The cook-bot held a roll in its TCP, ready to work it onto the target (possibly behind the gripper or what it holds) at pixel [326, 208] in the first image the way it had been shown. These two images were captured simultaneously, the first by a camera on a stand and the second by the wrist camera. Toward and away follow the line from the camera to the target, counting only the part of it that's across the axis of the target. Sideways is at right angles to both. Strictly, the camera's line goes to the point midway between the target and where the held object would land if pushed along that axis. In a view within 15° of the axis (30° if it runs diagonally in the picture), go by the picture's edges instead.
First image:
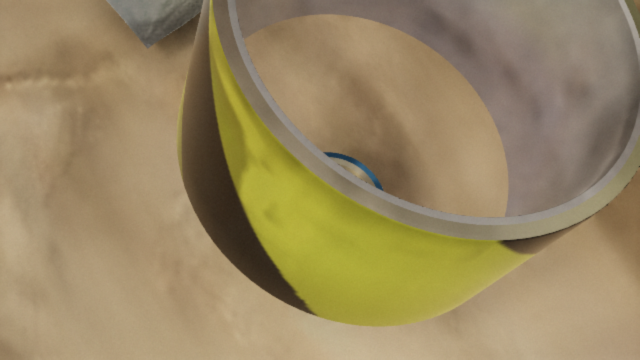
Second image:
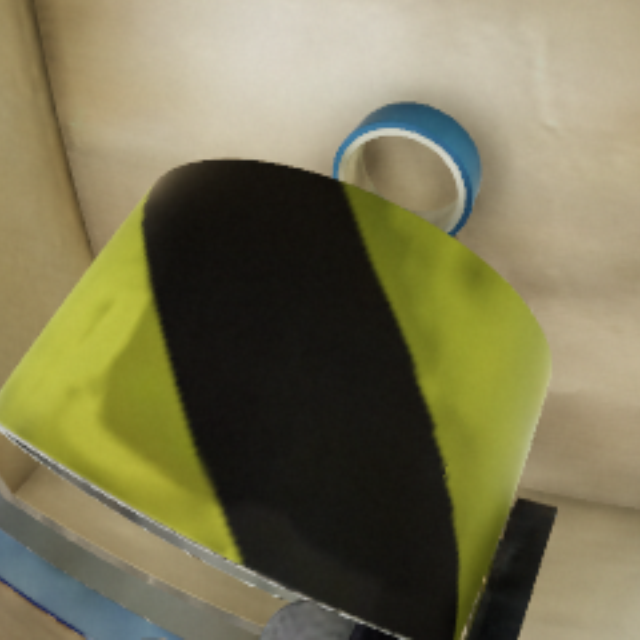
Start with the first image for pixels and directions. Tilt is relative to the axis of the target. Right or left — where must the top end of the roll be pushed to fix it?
It must be pushed to the left.
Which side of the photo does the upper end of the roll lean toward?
The right.
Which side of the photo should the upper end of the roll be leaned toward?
The left.
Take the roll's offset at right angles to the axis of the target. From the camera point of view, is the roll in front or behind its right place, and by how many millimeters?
Behind, 4 mm
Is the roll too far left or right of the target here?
right
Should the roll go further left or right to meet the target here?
left
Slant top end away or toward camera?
toward
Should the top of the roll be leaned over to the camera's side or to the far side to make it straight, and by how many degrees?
To the camera's side, 7 degrees.
